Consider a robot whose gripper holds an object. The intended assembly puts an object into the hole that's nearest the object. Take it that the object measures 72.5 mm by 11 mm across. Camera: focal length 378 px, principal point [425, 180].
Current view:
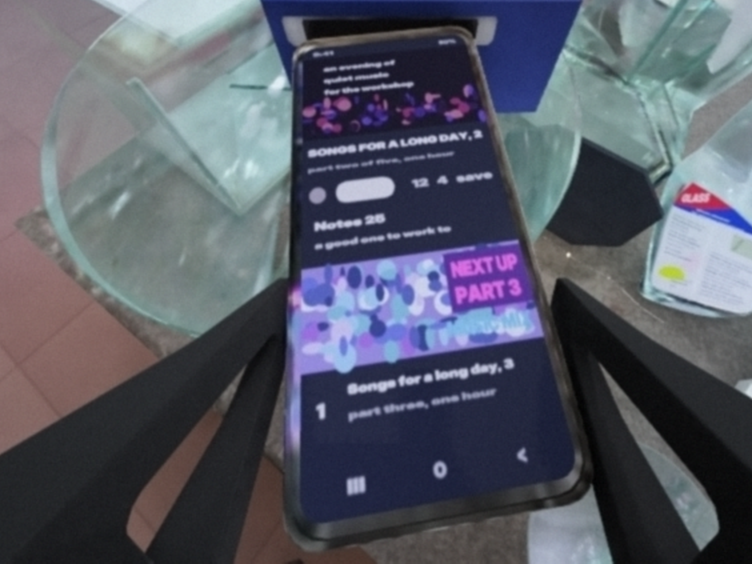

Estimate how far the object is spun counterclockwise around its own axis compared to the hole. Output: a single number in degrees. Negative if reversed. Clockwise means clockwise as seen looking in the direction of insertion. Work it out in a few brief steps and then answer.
Across its leading end, its midline runs from [305, 49] to [460, 34]
Matched to the hole, that would run from [304, 46] to [460, 36]
So it's rolled about 2° counterclockwise
Final answer: 2
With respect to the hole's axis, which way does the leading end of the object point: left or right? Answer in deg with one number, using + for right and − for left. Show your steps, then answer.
Leading end at [384, 41]
50 mm back along its center line: [397, 141]
If it were straight, that would be at [384, 135]
The difference has a component of 12.4 px right
At about 2.85 px/mm, that's 12.4 / 2.85 = 4.4 mm
Its back end leans asin(4.4 / 50) = 5° that way, so its leading end points left
Final answer: -5
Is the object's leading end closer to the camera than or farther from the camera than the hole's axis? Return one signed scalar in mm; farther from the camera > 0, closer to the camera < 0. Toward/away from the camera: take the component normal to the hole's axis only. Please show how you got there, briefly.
Leading end at [384, 41], hole at [392, 31]
Gap along the axis ≈ 6.0 mm
Pushed straight in, it lands at [384, 32]
Its miss has a component of 1.3 px farther from the camera
Scale that way ≈ 2.03 px/mm
Offset = 1.3 / 2.03 = 0.6 mm
Final answer: 0.6
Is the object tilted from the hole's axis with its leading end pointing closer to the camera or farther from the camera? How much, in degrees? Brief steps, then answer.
If it were straight, the object would be seen about 38° from end-on
It's seen about 42° from end-on
Its back end leans 42 - 38 = 4° farther from the camera, so its leading end points closer to the camera
Final answer: closer, 4 deg
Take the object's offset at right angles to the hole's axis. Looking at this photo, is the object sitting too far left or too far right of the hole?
It's sitting too far left.
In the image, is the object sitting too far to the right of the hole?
No
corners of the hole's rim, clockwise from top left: [301, 19], [479, 19], [474, 42], [307, 43]
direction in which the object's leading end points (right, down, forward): [-0.14, -0.88, 0.45]
